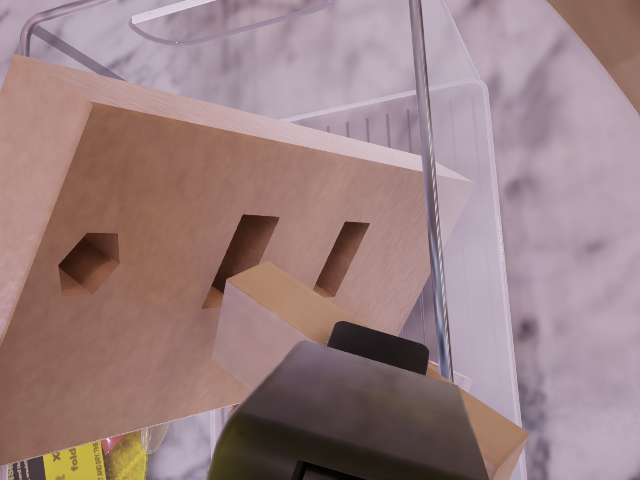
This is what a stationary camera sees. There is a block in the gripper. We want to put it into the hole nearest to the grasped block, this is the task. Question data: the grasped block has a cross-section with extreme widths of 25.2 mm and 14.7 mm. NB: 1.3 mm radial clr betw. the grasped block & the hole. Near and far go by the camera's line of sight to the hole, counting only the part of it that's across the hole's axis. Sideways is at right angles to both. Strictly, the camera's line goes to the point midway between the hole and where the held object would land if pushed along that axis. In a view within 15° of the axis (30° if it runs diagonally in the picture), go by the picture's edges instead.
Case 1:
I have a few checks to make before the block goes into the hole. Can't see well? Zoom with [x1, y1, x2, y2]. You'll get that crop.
[60, 190, 330, 460]
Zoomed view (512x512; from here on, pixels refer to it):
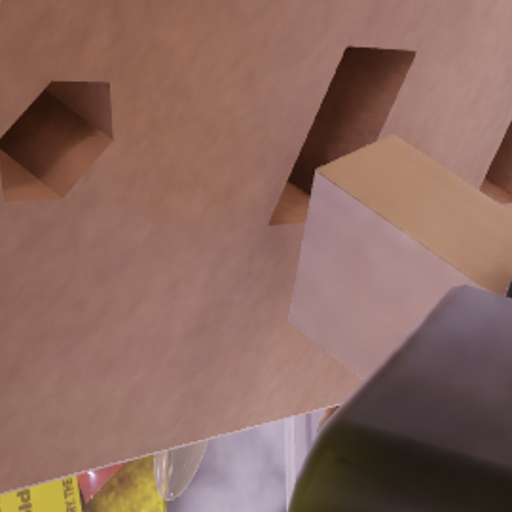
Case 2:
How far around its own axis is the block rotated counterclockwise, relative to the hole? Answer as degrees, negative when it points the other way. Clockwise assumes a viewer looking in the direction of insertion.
+20
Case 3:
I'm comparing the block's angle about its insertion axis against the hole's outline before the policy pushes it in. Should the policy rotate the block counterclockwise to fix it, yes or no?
No.
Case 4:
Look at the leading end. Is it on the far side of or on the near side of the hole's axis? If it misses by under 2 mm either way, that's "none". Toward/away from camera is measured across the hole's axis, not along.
Near side
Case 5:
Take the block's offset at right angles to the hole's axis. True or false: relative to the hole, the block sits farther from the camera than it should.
False
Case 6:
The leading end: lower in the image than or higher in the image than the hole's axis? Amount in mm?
Lower, 10.5 mm
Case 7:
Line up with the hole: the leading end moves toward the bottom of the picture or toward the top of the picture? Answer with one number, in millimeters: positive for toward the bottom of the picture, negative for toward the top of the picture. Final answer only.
-10.5
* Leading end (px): x=339, y=227
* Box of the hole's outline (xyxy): [267, 46, 417, 225]
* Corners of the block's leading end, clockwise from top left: x=313, y=167, x=393, y=131, x=362, y=281, x=286, y=322
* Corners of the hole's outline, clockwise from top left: x=346, y=46, x=417, y=50, x=341, y=219, x=267, y=225
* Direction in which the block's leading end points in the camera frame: [-0.75, -0.47, 0.46]
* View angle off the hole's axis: 59 degrees
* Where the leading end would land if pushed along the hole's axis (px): x=275, y=182
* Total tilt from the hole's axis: 1 degree
